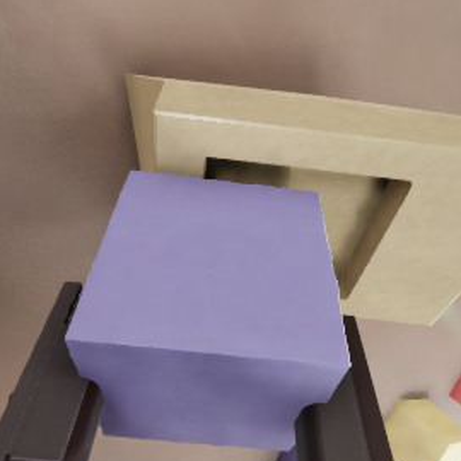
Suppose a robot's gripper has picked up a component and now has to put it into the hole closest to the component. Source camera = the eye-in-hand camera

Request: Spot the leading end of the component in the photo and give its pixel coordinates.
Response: (217, 242)
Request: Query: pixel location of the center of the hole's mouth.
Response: (287, 240)
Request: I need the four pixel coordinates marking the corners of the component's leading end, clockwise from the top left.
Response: (129, 167), (321, 190), (282, 297), (139, 281)
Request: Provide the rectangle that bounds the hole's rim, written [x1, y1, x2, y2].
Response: [194, 156, 415, 300]
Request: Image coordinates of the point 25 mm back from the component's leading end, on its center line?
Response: (211, 299)
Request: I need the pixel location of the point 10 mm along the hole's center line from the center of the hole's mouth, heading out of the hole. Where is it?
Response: (289, 260)
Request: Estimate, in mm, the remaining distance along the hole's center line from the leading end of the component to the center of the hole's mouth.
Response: 2 mm
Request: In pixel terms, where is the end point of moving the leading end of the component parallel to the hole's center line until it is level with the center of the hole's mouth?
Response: (217, 239)
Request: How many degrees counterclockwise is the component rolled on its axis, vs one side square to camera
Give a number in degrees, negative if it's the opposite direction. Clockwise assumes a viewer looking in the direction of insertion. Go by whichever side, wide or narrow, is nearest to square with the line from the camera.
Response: -1
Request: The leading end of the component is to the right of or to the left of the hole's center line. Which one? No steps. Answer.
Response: Left
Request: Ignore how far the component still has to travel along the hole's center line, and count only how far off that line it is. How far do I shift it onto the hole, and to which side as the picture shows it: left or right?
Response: 25 mm to the right
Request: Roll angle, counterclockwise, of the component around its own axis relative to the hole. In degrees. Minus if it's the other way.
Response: 0
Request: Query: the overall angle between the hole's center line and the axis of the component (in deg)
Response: 0
